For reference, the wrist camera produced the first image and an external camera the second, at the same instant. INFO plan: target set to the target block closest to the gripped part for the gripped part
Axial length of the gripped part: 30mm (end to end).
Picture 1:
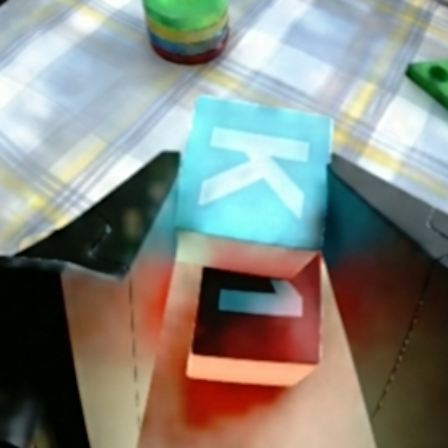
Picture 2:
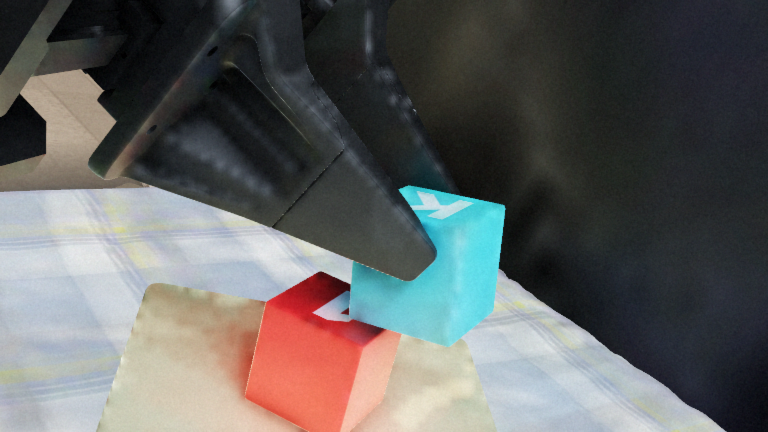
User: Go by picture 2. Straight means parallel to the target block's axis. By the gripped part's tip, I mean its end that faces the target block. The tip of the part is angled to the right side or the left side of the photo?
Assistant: It is angled to the right side.
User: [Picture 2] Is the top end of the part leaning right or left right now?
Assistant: Left
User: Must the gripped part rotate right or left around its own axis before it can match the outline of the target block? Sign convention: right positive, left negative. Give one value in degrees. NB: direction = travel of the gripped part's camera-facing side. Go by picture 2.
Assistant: 4
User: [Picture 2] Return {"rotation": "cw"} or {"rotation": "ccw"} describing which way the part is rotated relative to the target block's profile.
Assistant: {"rotation": "cw"}
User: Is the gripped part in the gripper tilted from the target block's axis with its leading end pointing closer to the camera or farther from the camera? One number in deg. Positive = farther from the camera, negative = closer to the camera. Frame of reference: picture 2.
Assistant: -3
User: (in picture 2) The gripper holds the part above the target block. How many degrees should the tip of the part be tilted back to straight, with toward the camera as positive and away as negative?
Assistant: -3°
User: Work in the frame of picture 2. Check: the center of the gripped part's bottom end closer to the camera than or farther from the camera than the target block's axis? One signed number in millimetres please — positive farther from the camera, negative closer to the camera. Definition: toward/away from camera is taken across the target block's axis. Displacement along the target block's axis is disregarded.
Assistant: -1
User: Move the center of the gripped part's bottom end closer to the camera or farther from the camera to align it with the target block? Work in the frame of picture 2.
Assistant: farther
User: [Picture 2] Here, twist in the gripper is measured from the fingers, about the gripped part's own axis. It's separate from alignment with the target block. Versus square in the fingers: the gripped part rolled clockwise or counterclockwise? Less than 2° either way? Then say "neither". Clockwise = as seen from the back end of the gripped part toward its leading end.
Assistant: clockwise
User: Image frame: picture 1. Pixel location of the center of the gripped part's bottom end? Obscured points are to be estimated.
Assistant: (241, 214)
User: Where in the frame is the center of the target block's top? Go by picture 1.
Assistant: (260, 302)
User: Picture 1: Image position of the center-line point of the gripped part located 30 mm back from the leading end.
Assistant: (256, 169)
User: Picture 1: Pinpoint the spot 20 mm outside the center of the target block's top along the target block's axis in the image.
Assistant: (274, 271)
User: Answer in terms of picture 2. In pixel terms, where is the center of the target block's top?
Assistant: (339, 305)
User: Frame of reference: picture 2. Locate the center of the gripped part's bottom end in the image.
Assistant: (422, 315)
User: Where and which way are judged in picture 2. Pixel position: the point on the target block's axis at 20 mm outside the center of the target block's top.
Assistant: (356, 238)
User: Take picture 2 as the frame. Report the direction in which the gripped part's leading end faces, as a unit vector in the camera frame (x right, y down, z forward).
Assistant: [-0.07, 0.95, 0.29]
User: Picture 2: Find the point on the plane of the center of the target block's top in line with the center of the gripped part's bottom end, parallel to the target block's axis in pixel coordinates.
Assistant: (418, 328)
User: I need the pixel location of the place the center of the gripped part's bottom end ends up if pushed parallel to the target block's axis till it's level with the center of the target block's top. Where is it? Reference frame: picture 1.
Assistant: (239, 221)
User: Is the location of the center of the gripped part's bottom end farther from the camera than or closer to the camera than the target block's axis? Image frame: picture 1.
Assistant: farther
